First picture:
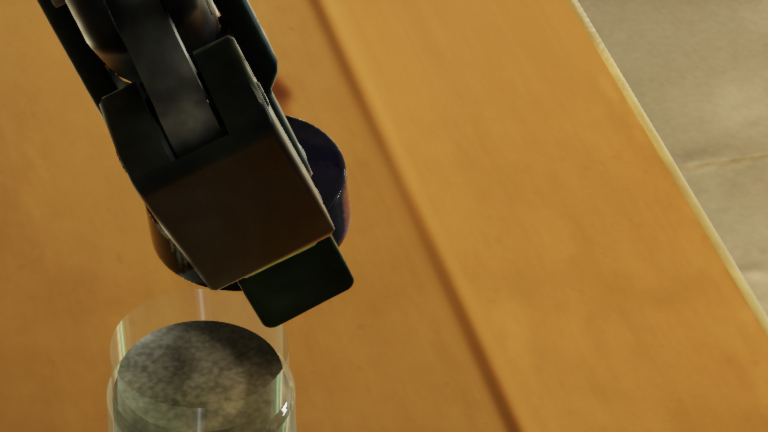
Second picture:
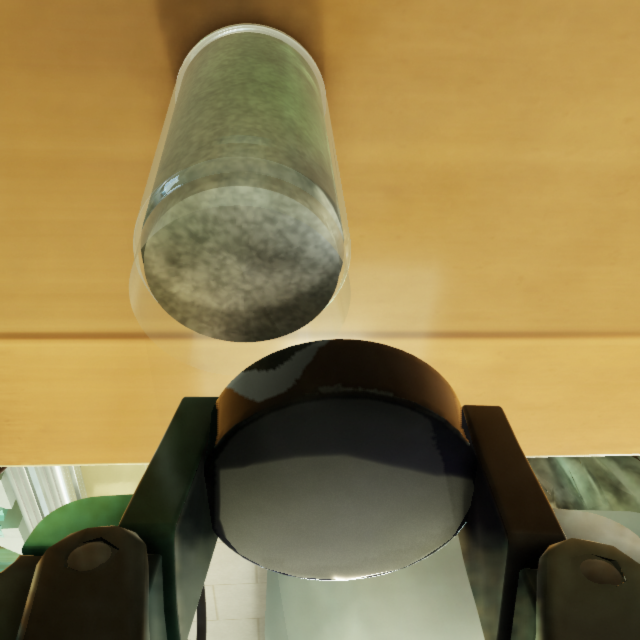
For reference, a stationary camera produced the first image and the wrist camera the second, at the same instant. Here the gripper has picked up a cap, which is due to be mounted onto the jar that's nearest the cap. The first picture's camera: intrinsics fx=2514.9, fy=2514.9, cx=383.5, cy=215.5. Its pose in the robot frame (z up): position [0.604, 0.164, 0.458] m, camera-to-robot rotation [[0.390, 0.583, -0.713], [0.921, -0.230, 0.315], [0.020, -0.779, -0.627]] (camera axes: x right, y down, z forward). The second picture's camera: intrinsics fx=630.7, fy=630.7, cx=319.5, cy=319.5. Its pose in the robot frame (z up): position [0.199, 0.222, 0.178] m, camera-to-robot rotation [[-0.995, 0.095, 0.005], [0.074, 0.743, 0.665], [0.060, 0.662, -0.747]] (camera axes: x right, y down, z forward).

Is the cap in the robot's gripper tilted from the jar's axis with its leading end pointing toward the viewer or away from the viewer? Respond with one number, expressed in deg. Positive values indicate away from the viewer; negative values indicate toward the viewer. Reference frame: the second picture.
7
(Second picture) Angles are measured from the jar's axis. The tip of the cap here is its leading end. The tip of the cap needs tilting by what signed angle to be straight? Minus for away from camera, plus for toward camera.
+7°
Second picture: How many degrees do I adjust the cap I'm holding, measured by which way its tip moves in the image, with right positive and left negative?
-2°
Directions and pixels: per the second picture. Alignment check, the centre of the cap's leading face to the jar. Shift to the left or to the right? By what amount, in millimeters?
Left, 15.9 mm
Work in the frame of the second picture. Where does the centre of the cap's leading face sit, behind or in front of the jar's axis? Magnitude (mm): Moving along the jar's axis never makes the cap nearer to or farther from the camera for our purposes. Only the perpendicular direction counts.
Behind, 16.4 mm
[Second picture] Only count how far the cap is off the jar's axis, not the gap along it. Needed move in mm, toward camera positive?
16.4 mm
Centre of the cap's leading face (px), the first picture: [250, 220]
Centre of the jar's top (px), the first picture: [200, 374]
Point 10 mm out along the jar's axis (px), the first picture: [199, 341]
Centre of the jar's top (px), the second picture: [243, 272]
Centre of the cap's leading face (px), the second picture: [336, 440]
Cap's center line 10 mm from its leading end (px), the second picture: [339, 485]
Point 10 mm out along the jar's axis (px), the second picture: [241, 306]
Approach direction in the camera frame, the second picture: [-0.06, -0.66, 0.75]
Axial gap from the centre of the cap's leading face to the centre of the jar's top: 27.6 mm
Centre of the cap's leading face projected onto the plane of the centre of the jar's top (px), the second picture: [325, 333]
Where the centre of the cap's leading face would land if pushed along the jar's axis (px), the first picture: [252, 315]
